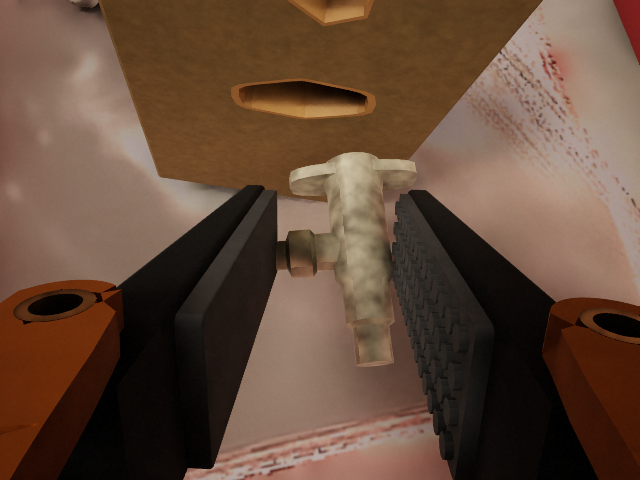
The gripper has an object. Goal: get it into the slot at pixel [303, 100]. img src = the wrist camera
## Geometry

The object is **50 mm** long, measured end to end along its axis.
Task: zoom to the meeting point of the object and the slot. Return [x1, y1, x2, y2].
[230, 10, 610, 390]
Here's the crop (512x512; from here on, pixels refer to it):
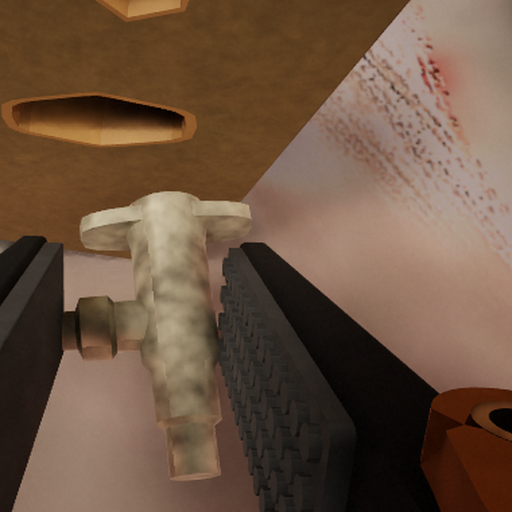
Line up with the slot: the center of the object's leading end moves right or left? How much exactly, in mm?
14 mm left
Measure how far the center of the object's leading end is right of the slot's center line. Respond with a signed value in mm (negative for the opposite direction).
14
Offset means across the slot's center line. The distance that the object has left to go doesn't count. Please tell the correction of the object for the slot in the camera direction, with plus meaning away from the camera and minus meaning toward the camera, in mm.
-5 mm
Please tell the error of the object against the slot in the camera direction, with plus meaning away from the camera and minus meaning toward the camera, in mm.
+5 mm
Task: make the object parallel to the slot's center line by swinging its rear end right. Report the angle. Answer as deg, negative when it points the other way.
-9
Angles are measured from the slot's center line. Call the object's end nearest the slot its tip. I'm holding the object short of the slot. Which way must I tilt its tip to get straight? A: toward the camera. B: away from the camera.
A
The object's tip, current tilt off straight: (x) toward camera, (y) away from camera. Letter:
y
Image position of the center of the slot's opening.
(98, 121)
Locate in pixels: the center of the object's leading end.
(163, 213)
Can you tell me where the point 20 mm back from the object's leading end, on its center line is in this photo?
(175, 309)
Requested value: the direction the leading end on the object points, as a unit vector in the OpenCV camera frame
[-0.08, -0.92, 0.37]
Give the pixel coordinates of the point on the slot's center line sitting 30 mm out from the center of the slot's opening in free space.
(82, 267)
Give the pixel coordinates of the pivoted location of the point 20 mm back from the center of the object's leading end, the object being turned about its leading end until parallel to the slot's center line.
(156, 312)
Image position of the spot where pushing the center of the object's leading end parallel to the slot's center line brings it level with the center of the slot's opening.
(169, 141)
